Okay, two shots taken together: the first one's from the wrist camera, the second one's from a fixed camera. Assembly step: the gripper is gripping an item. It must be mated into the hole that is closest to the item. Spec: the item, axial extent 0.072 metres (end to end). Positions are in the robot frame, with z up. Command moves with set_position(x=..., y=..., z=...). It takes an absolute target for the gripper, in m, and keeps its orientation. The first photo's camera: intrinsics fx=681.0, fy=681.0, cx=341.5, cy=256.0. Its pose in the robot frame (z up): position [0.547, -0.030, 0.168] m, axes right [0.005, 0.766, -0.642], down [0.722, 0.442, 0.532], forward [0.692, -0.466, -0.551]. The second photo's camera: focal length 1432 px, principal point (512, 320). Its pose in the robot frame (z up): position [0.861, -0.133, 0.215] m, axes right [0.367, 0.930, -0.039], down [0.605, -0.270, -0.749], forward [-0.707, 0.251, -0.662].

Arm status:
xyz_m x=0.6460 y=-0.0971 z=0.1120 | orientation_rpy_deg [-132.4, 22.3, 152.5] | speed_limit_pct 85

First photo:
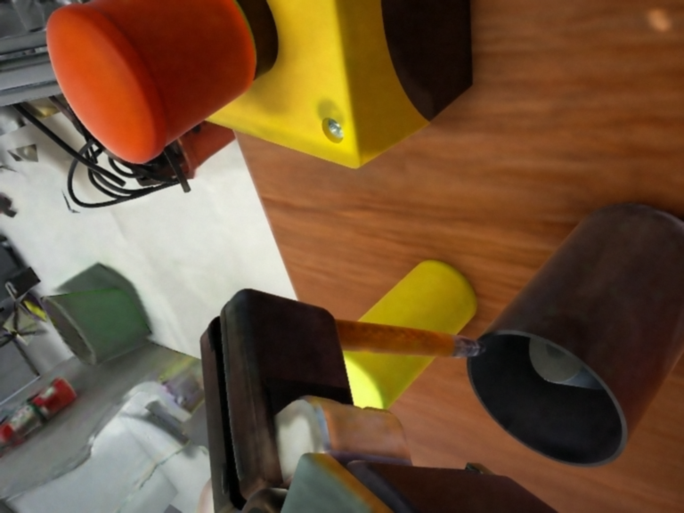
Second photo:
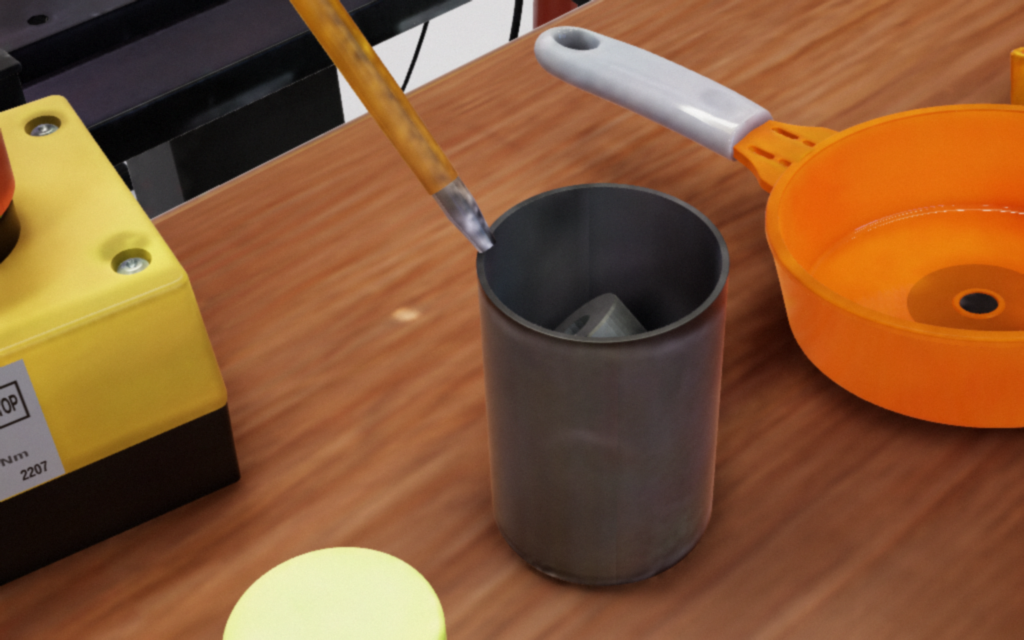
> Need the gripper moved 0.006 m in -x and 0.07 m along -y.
set_position(x=0.6400, y=-0.1671, z=0.1120)
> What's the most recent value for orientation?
[-132.4, 22.3, 152.5]
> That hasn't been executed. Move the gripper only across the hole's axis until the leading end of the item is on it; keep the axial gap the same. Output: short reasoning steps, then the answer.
Now at x=0.6460 y=-0.0971 z=0.1120
Move by x=-0.0054 y=0.0026 z=-0.0022
x: 0.6460 - 0.0054 = 0.6406
y: -0.0971 + 0.0026 = -0.0945
z: 0.1120 - 0.0022 = 0.1098
So: set_position(x=0.6406, y=-0.0945, z=0.1098)
